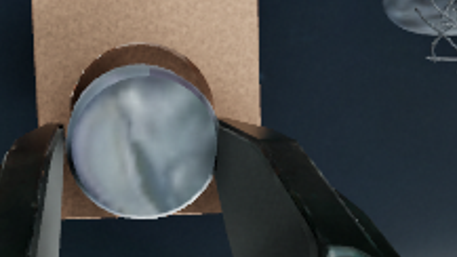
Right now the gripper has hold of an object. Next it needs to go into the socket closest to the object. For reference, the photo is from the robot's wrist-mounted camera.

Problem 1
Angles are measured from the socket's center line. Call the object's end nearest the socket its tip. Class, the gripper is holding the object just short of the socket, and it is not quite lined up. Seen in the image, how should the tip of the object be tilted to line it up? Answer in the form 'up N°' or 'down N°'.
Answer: down 6.7°
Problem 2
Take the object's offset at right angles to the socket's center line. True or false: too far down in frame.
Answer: True
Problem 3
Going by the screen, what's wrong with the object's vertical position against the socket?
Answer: It's low
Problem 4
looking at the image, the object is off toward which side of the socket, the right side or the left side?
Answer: the left side
